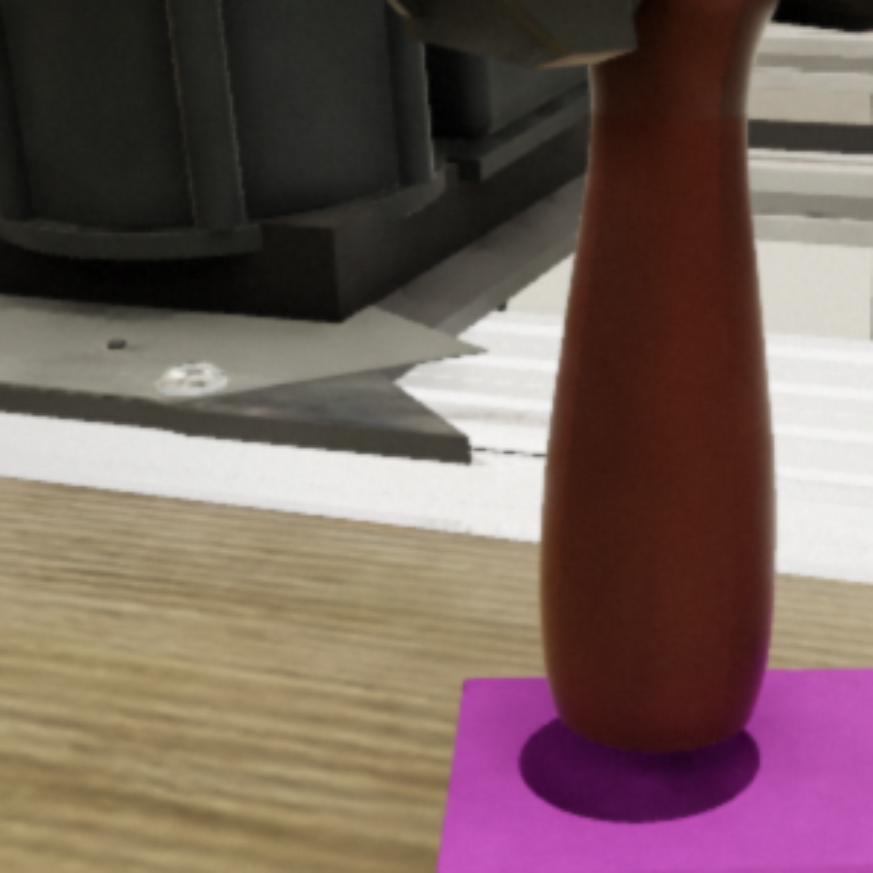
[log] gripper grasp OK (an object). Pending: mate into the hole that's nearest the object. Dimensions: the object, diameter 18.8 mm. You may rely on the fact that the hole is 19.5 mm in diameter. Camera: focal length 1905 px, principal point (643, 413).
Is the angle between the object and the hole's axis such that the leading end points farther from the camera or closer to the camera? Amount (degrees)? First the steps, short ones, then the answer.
Leading end at (653, 709)
50 mm back along its center line: (669, 94)
If it were straight, that would be at (642, 99)
The difference has a component of 4.7 px farther from the camera
At about 2.52 px/mm, that's 4.7 / 2.52 = 1.9 mm
Its rear end leans asin(1.9 / 50) = 2° that way, so its leading end points closer to the camera
=> Closer, 2°
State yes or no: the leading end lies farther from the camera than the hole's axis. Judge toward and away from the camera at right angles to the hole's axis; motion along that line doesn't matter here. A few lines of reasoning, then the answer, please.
Leading end at (653, 709), hole at (639, 757)
Gap along the axis ≈ 2.6 mm
Pushed straight in, it lands at (654, 737)
Its miss has a component of 20.1 px farther from the camera
Scale that way ≈ 6.21 px/mm
Offset = 20.1 / 6.21 = 3.2 mm
=> Yes
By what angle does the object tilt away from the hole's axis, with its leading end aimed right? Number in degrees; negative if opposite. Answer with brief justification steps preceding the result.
Leading end at (653, 709)
50 mm back along its center line: (669, 94)
If it were straight, that would be at (642, 99)
The difference has a component of 28.0 px right
At about 13.66 px/mm, that's 28.0 / 13.66 = 2.0 mm
Its rear end leans asin(2.0 / 50) = 2° that way, so its leading end points left
=> -2
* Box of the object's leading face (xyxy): [551, 665, 756, 758]
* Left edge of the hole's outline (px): (518, 760)
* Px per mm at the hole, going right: 12.4
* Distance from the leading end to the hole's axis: 3.5 mm
